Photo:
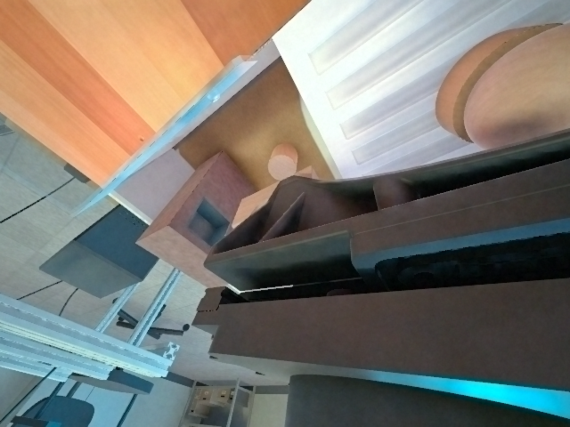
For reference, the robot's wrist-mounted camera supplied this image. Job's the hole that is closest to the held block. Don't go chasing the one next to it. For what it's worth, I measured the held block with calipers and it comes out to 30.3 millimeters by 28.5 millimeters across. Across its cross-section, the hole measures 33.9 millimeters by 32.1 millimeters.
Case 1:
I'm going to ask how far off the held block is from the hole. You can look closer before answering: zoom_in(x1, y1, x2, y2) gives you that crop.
zoom_in(160, 160, 310, 310)
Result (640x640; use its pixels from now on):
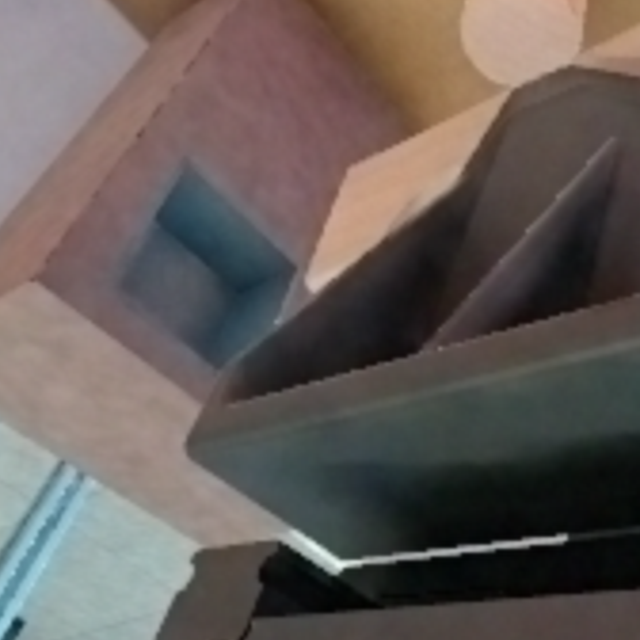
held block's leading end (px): (377, 274)
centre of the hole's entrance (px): (216, 275)
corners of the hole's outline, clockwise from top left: (187, 163), (297, 266), (246, 393), (110, 286)
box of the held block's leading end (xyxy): [301, 167, 436, 386]
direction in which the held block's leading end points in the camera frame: [-0.85, 0.35, 0.38]
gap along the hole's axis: 32.0 mm
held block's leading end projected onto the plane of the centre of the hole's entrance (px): (250, 328)
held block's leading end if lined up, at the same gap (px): (343, 216)
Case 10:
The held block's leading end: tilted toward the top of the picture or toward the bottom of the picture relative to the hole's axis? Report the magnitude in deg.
0°
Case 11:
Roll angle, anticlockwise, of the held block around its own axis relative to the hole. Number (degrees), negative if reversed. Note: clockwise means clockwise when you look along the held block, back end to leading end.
0
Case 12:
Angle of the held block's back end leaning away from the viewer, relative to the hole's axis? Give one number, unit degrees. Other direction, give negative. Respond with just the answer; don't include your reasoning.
0
